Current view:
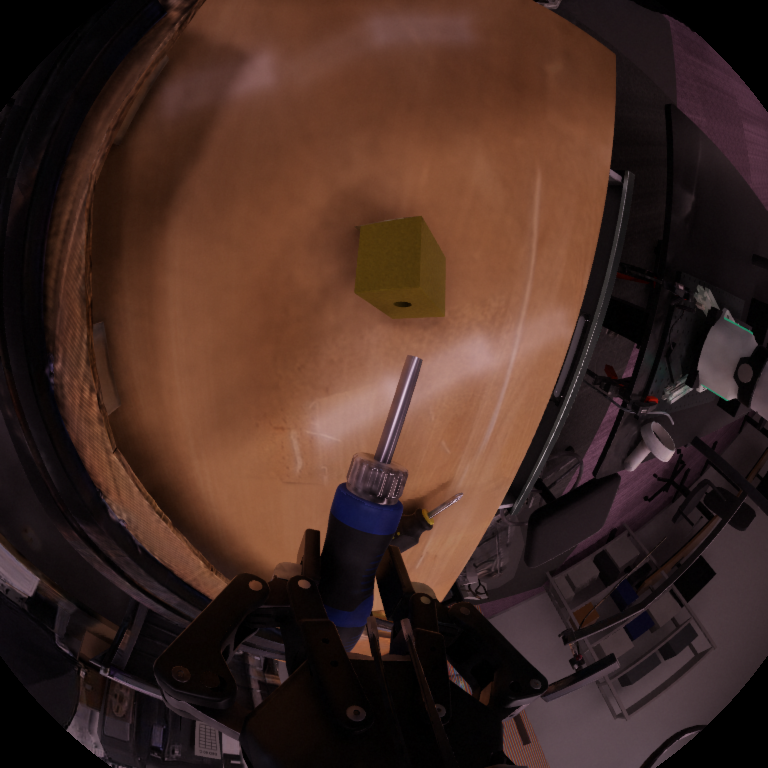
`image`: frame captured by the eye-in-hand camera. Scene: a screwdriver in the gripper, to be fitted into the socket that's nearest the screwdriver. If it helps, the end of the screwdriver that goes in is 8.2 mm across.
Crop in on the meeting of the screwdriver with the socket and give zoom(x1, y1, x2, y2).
zoom(310, 290, 490, 470)
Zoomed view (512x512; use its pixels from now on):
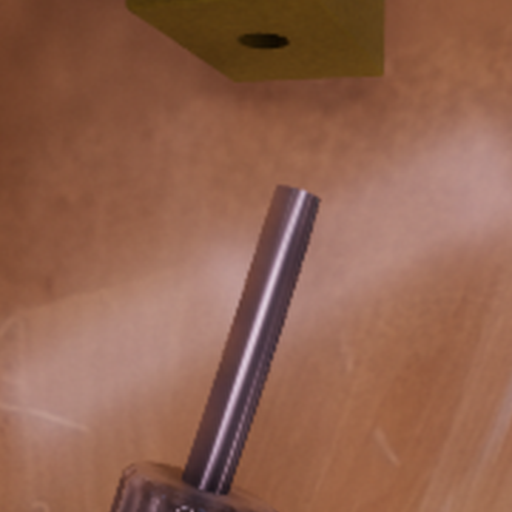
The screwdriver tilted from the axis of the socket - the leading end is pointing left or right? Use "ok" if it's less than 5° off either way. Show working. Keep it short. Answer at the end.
Leading end at [298, 192]
50 mm back along its center line: [208, 479]
If it were straight, that would be at [280, 492]
The difference has a component of 73.0 px left
At about 6.03 px/mm, that's 73.0 / 6.03 = 12.1 mm
Its tail end leans asin(12.1 / 50) = 14° that way, so its leading end points right
=> Right
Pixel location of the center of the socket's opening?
[263, 41]
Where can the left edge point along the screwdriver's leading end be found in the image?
[276, 185]
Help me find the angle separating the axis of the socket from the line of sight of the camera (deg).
72°
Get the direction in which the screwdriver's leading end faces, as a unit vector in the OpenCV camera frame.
[0.30, -0.95, 0.05]
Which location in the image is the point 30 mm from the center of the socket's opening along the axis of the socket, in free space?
[253, 211]
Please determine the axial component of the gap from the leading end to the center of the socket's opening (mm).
26.5 mm
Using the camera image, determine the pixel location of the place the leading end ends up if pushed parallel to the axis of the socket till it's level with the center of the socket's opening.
[305, 40]
